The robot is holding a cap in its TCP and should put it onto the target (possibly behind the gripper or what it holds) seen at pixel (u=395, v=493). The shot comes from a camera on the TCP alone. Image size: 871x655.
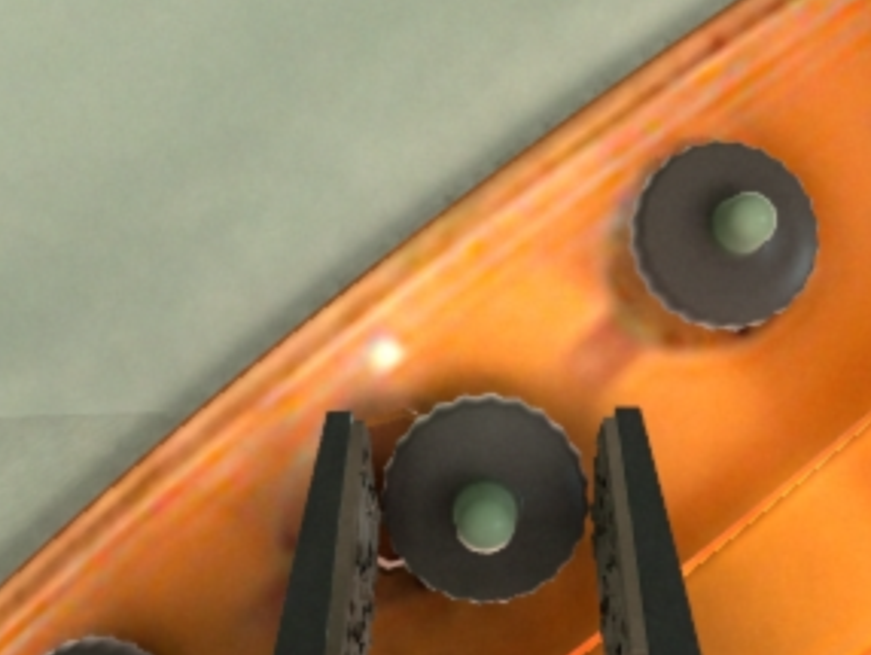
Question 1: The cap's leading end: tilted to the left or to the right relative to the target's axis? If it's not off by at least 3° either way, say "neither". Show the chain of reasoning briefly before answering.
Leading end at (485, 494)
20 mm back along its center line: (485, 520)
If it were straight, that would be at (487, 505)
The difference has a component of 2.2 px to the left
At about 6.42 px/mm, that's 2.2 / 6.42 = 0.3 mm
Its tail end leans asin(0.3 / 20) = 1° that way, so its leading end points to the right
Final answer: neither
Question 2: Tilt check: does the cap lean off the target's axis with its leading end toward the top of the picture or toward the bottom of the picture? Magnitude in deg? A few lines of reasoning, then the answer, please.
Leading end at (485, 494)
20 mm back along its center line: (485, 520)
If it were straight, that would be at (487, 505)
The difference has a component of 15.5 px toward the bottom of the picture
At about 6.39 px/mm, that's 15.5 / 6.39 = 2.4 mm
Its tail end leans asin(2.4 / 20) = 7° that way, so its leading end points toward the top of the picture
Final answer: 7° up
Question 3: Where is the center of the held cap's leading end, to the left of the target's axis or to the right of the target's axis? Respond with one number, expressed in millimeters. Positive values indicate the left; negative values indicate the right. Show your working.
Leading end at (485, 494), target at (395, 493)
Gap along the axis ≈ 3.7 mm
Pushed straight on, it lands at (484, 492)
Its miss has a component of 89.8 px to the right
Scale that way ≈ 5.58 px/mm
Offset = 89.8 / 5.58 = 16.1 mm
Final answer: -16.1
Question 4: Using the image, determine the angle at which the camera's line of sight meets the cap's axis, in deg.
12
